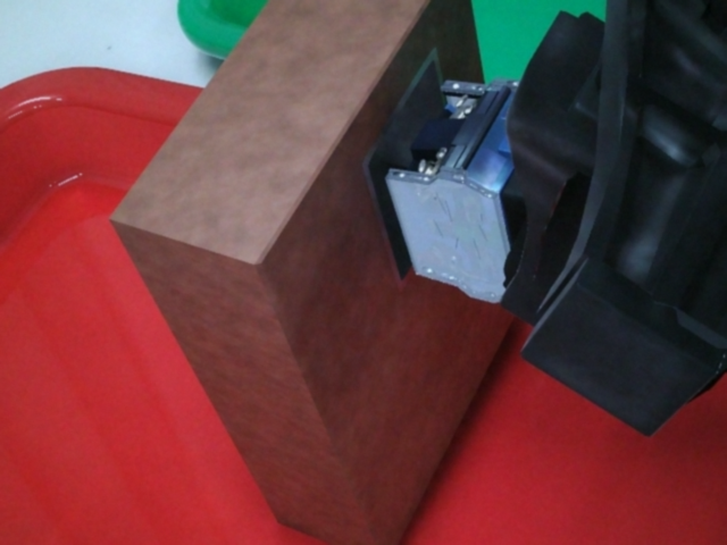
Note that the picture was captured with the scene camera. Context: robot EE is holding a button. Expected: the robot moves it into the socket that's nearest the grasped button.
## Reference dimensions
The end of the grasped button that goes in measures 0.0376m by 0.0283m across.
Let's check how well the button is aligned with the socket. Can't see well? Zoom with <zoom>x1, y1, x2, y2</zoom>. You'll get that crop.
<zoom>320, 0, 680, 360</zoom>
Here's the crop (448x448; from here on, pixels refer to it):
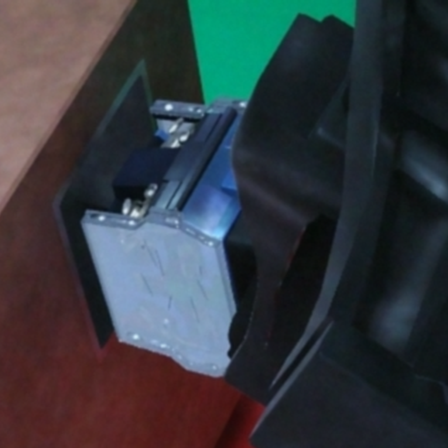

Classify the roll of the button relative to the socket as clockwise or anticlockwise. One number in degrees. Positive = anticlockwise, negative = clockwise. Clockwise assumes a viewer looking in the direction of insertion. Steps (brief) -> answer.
Across its leading end, its midline runs from [99, 283] to [171, 163]
Matched to the socket, that would run from [99, 285] to [170, 161]
So it's rolled about 2° clockwise
Final answer: -2

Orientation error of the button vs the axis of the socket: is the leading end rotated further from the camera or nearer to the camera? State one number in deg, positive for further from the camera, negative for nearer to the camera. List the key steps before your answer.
Leading end at [136, 221]
10 mm back along its center line: [190, 233]
If it were straight, that would be at [190, 236]
The difference has a component of 0.9 px nearer to the camera
At about 2.17 px/mm, that's 0.9 / 2.17 = 0.4 mm
Its rear end leans asin(0.4 / 10) = 2° that way, so its leading end points further from the camera
Final answer: 2

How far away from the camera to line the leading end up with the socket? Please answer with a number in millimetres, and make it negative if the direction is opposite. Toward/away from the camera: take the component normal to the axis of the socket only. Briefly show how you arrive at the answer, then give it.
Leading end at [136, 221], socket at [120, 216]
Gap along the axis ≈ 2.7 mm
Pushed straight in, it lands at [121, 217]
Its miss has a component of 1.3 px further from the camera
Scale that way ≈ 2.37 px/mm
Offset = 1.3 / 2.37 = 0.5 mm
Final answer: -0.5

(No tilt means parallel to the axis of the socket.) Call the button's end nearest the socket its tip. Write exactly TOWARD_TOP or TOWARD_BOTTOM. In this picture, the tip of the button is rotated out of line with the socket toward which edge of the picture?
TOWARD_BOTTOM
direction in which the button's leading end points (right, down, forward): [-0.86, -0.22, 0.45]
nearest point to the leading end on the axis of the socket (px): [135, 220]
